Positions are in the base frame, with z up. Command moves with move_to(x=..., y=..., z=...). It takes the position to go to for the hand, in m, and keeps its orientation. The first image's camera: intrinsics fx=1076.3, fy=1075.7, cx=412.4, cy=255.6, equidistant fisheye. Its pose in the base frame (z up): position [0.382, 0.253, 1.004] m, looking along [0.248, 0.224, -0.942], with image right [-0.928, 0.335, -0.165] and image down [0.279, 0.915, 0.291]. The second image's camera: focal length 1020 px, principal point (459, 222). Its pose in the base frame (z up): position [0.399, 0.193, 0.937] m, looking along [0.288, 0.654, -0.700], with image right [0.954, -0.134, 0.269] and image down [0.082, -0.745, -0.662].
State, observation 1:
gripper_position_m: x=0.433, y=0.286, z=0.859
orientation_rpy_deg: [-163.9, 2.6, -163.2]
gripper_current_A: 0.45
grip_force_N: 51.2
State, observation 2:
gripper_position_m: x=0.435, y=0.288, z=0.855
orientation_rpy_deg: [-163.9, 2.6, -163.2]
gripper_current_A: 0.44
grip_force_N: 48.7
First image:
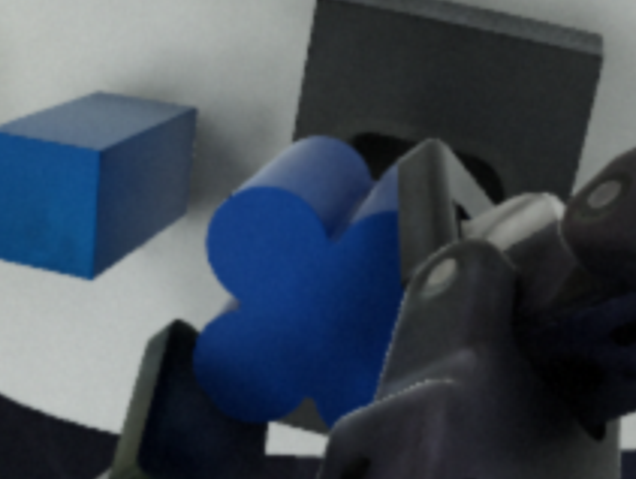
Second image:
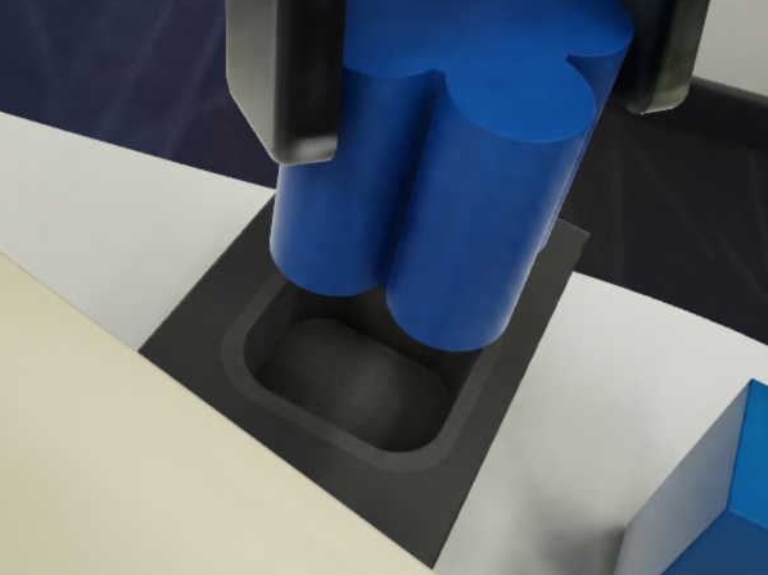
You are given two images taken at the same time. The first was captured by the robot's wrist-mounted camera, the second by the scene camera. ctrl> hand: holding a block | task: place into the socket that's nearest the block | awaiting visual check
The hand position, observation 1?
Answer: x=0.433, y=0.286, z=0.859
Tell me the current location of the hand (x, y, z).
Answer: x=0.435, y=0.288, z=0.855
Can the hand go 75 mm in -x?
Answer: move_to(x=0.360, y=0.288, z=0.855)
